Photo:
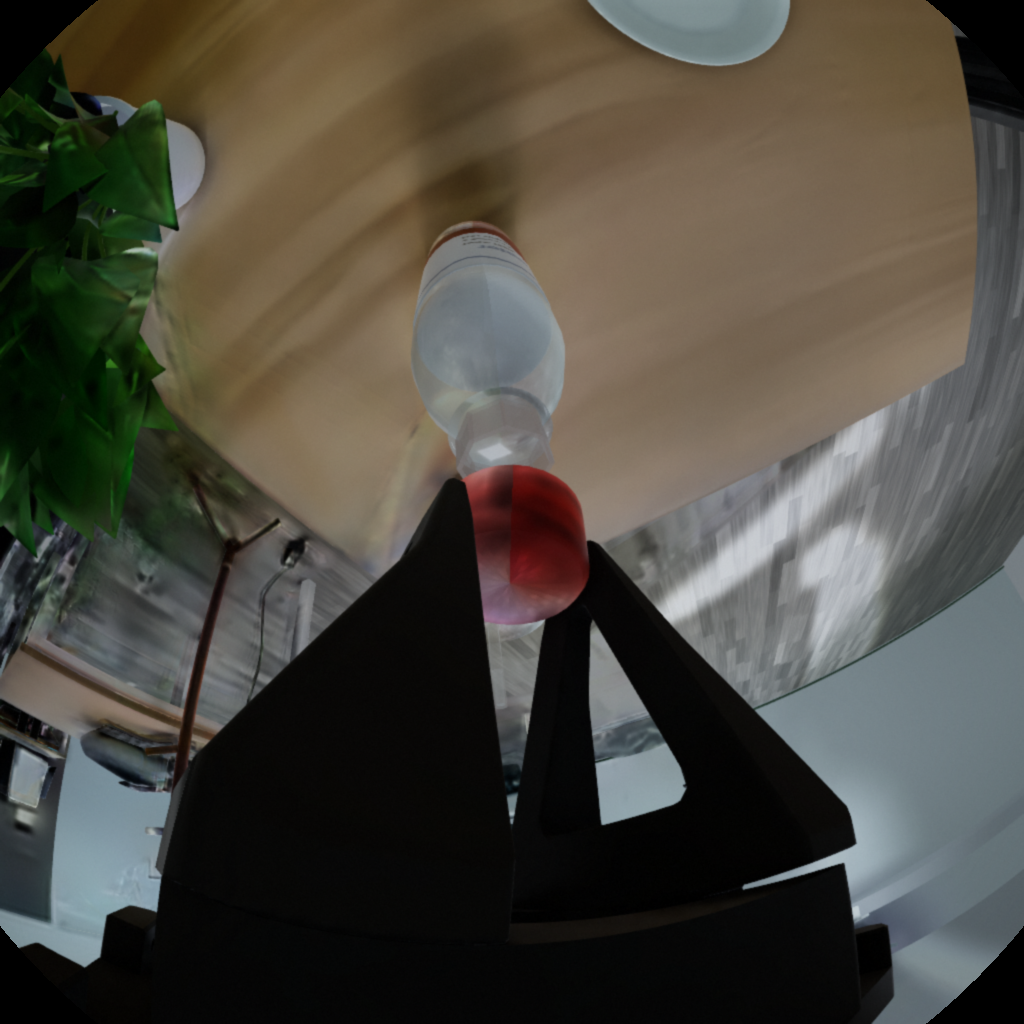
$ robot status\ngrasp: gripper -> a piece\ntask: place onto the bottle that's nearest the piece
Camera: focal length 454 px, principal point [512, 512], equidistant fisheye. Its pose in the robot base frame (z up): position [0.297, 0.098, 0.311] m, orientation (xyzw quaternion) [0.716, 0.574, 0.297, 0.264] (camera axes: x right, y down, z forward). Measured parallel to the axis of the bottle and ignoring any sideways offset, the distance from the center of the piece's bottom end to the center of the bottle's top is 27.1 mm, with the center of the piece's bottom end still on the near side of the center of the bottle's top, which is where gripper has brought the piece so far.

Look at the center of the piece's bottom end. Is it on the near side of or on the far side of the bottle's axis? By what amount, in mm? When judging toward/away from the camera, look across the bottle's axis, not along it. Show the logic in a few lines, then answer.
Leading end at [512, 523], bottle at [505, 465]
Gap along the axis ≈ 27.1 mm
Pushed straight on, it lands at [499, 448]
Its miss has a component of 17.5 px to the near side
Scale that way ≈ 2.83 px/mm
Offset = 17.5 / 2.83 = 6.2 mm
Answer: Near side, 6.2 mm
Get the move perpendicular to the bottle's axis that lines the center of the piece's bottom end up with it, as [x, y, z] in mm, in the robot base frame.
[6.2, 0.6, 0.0]
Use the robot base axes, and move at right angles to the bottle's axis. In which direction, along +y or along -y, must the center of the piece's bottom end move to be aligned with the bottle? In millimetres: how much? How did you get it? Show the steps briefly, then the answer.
Move right ≈ 0.9 mm, along [0.05, 1.00, 0.00]
Move to the far side ≈ 6.2 mm, along [1.00, -0.05, 0.00]
y: 0.9 × 1.0 + 6.2 × -0.05 = 0.6 mm
Answer: +y, 0.6 mm
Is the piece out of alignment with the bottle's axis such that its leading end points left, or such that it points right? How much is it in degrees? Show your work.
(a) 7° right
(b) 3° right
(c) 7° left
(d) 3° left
Leading end at [512, 523]
10 mm back along its center line: [511, 556]
If it were straight, that would be at [517, 558]
The difference has a component of 6.1 px left
At about 4.8 px/mm, that's 6.1 / 4.8 = 1.3 mm
Its rear end leans asin(1.3 / 10) = 7° that way, so its leading end points right
Answer: a
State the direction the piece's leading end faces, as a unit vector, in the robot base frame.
[0.10, 0.12, -0.99]
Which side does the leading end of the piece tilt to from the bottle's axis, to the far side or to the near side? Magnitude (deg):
Far side, 5°
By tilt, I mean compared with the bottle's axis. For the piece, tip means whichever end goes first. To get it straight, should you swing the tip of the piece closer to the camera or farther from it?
closer
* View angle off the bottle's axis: 41°
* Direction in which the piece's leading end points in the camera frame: [0.02, -0.67, 0.74]
